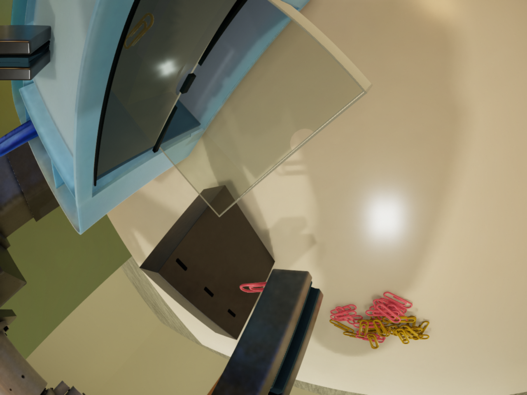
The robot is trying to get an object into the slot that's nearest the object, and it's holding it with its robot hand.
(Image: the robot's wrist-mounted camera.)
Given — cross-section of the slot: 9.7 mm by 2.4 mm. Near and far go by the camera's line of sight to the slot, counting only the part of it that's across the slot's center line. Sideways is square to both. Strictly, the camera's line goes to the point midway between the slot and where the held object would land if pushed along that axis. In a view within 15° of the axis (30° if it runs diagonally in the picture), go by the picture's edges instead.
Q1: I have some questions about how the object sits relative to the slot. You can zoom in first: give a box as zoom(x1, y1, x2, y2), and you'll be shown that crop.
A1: zoom(200, 220, 300, 320)
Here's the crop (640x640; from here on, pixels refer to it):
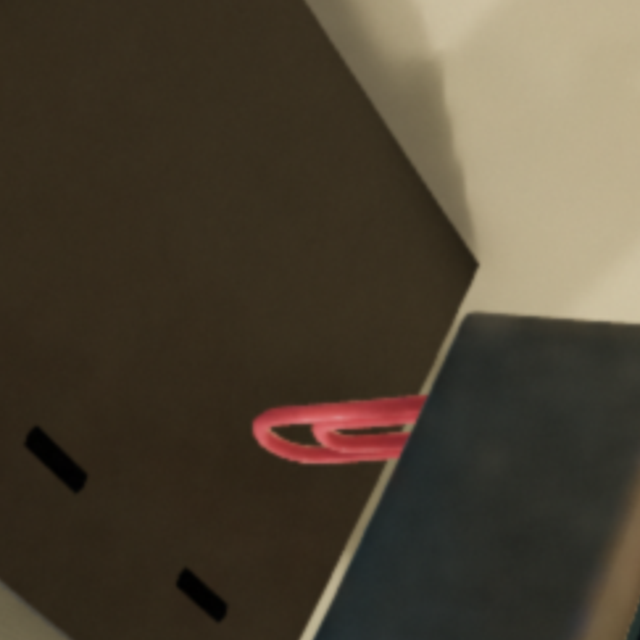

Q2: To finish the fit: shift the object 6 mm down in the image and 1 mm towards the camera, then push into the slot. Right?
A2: Not yet. Swing the object's rear end 11° down in the image and 5° towards the camera, pivoting on its leading end. Roll it 4° clockwise, as seen from its rear end. Then make that move, and slide it straight in.

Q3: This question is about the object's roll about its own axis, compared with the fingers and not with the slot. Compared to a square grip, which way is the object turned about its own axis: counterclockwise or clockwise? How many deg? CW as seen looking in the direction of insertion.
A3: 1° counterclockwise

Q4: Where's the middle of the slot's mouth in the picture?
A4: [56, 460]

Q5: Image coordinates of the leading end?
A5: [259, 438]

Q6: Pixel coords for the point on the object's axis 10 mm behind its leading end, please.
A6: [357, 432]

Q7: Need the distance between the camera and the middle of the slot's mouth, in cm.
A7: 15.6 cm

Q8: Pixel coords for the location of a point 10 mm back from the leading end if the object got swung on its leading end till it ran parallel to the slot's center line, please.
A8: [349, 453]

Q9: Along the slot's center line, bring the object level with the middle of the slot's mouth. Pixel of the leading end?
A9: [72, 404]

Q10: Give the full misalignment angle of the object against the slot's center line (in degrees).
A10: 12
